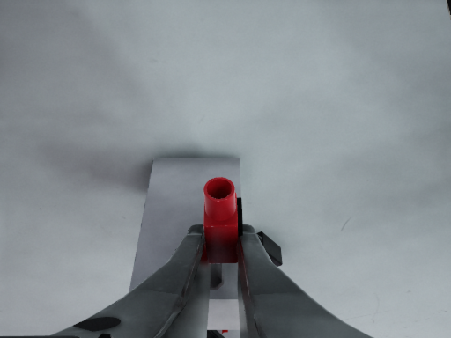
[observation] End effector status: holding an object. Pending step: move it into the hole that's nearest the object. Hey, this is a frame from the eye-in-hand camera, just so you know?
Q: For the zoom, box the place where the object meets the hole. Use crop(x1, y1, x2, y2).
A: crop(120, 160, 280, 320)
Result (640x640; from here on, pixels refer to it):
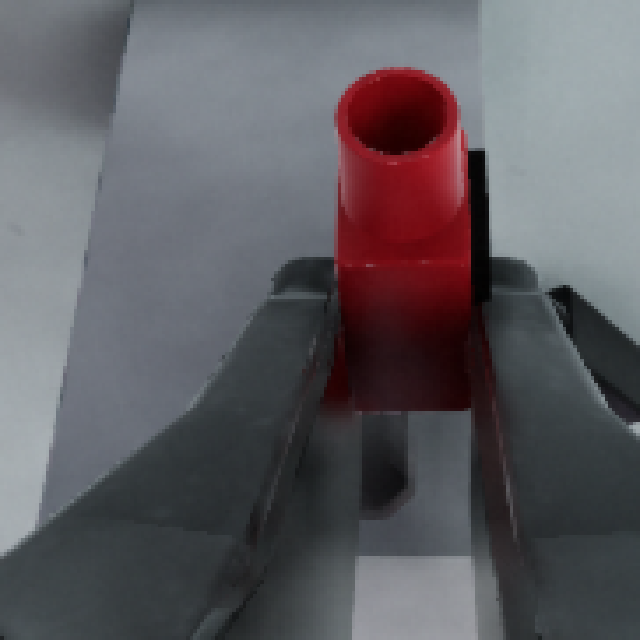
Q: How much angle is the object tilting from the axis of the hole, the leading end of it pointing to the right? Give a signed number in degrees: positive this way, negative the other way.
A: 1
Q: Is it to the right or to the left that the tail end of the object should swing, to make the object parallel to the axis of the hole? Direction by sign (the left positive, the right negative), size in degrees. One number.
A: -1
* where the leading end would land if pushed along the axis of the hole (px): [423, 449]
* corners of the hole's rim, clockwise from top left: [275, 370], [408, 371], [406, 509], [264, 509]
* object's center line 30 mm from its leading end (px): [409, 139]
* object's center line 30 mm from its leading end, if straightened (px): [415, 135]
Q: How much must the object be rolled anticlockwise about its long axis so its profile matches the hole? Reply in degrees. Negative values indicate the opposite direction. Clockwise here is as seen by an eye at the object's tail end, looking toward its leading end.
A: -1
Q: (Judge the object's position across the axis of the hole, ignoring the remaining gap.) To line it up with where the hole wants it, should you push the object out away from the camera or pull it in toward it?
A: Push out
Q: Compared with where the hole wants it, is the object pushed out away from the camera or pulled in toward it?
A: Pulled in
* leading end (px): [420, 343]
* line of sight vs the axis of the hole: 28°
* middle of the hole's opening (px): [338, 438]
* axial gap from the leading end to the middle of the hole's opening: 20 mm
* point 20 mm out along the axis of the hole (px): [327, 331]
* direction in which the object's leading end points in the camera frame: [0.03, 0.66, 0.75]
